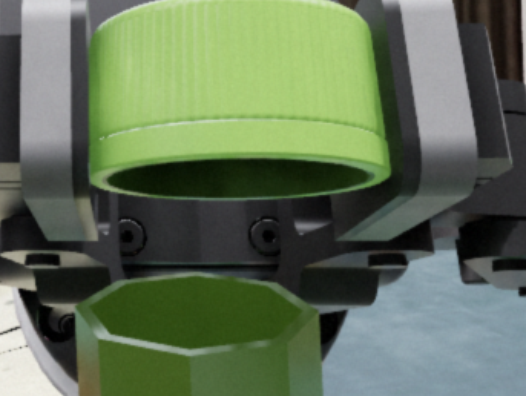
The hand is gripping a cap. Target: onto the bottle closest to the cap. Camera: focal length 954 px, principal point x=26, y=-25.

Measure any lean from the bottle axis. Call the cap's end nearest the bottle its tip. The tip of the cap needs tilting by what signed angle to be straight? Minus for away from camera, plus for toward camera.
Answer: -21°
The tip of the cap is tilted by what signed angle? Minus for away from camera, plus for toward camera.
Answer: +21°
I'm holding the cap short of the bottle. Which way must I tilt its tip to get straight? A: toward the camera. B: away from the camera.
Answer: B
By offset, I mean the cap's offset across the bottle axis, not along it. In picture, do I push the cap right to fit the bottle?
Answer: No
